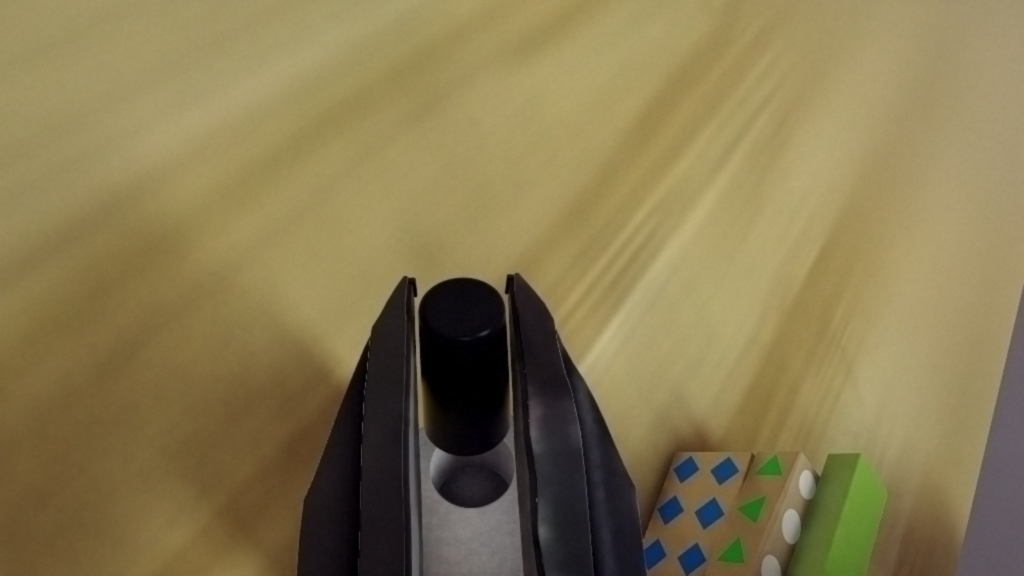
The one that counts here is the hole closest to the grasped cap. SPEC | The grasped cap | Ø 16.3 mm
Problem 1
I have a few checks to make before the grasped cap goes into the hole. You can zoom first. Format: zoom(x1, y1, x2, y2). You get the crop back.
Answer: zoom(310, 206, 680, 576)
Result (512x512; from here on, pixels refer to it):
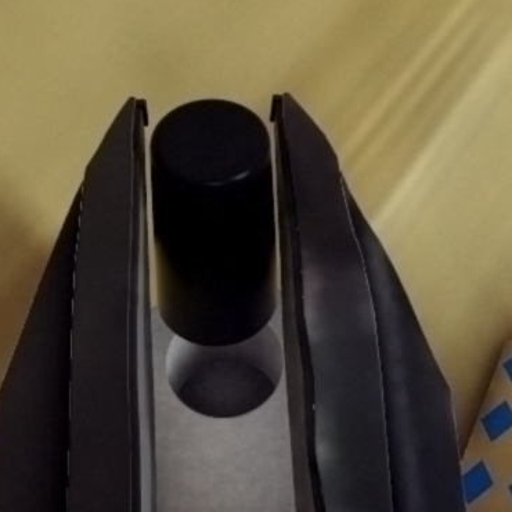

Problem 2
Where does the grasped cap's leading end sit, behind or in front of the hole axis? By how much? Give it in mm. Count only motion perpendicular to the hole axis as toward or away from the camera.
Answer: 0.2 mm behind

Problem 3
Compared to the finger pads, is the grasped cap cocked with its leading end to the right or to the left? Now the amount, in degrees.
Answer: 1° right

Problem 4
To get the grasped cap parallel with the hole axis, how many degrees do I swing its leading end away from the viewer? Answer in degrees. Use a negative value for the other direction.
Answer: 6

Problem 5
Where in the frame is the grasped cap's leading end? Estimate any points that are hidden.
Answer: (217, 295)

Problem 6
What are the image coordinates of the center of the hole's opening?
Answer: (224, 361)

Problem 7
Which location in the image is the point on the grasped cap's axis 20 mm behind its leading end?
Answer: (212, 197)

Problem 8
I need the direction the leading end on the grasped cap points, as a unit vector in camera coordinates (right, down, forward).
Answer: [-0.02, 0.71, 0.70]

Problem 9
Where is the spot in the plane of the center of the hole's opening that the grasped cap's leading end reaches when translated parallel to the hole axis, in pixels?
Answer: (222, 360)

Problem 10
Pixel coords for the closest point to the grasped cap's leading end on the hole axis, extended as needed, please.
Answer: (220, 296)
